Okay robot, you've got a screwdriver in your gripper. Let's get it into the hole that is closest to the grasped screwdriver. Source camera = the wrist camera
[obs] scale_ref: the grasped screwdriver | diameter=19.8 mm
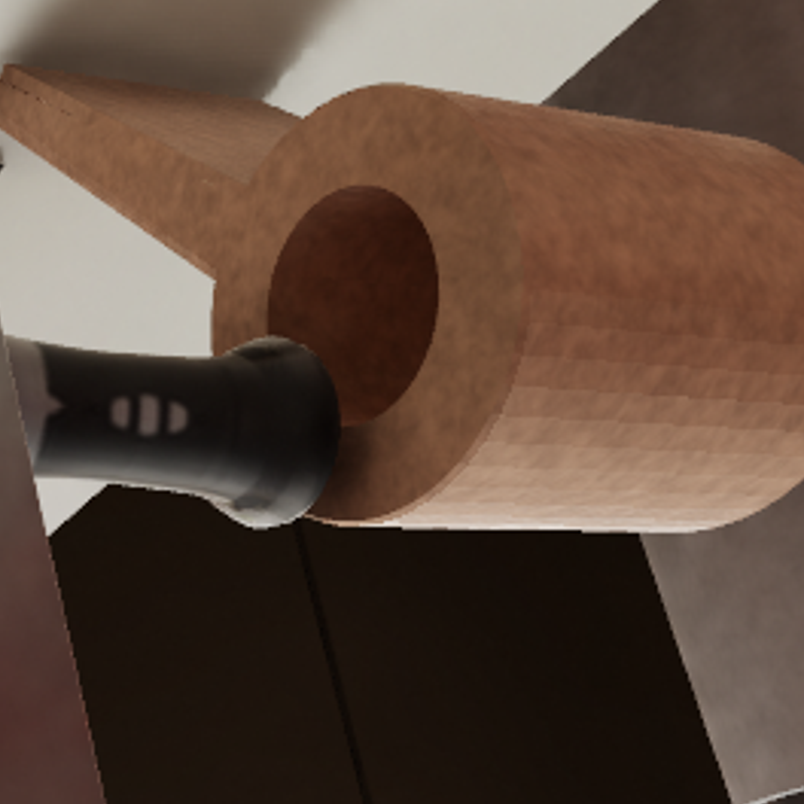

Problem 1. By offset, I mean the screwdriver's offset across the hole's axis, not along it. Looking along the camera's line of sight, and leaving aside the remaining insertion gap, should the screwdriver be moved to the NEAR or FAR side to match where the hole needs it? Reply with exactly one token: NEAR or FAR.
NEAR
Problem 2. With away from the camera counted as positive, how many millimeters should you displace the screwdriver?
-6.4 mm
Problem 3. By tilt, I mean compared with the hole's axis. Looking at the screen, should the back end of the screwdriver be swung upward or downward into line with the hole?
downward
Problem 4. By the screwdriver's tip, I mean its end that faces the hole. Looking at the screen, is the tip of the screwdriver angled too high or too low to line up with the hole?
Too low
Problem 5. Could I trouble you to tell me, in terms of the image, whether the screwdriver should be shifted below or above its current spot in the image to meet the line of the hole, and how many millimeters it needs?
Above, 13.4 mm
